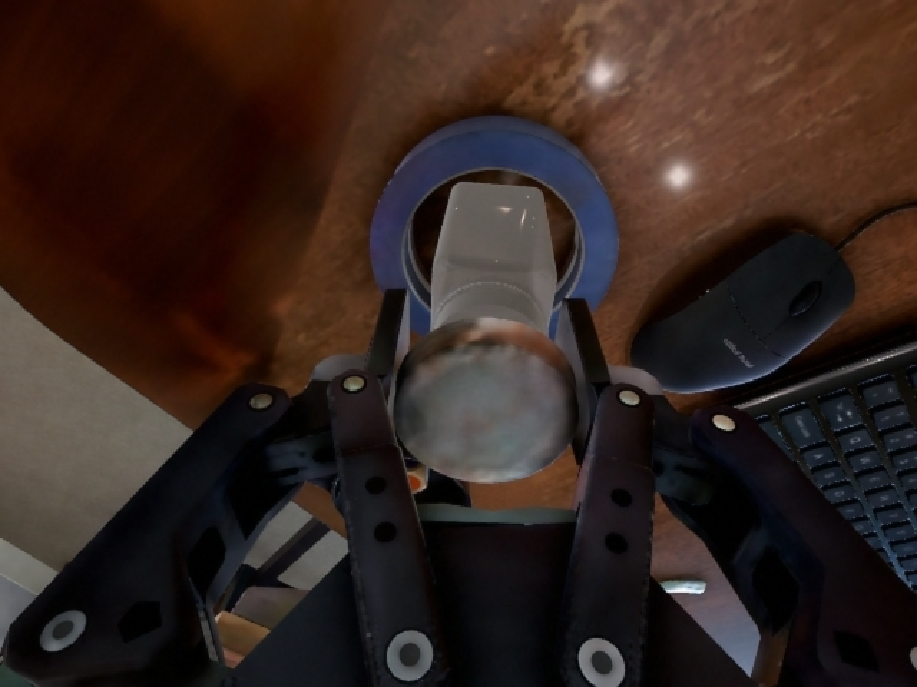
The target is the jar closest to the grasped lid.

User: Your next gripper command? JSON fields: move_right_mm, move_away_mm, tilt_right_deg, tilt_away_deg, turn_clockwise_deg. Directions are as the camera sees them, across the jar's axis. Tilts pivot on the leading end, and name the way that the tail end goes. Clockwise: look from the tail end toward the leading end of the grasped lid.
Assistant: {"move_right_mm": 0.4, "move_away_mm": 11.3, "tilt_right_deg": -1, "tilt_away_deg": 1, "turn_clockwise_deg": 0}
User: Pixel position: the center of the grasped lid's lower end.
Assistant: (485, 392)
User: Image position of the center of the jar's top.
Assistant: (488, 354)
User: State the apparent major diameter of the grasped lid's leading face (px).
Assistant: 179 px
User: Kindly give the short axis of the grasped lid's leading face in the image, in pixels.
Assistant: 139 px
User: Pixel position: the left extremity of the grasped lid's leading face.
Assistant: (396, 389)
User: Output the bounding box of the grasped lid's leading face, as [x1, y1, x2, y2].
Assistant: [396, 315, 575, 456]
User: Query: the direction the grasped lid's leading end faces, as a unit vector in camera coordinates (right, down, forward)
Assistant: [0.06, -0.56, 0.83]
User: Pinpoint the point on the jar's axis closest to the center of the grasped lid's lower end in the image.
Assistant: (485, 425)
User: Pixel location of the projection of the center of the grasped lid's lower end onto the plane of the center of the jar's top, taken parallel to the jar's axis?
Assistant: (488, 324)
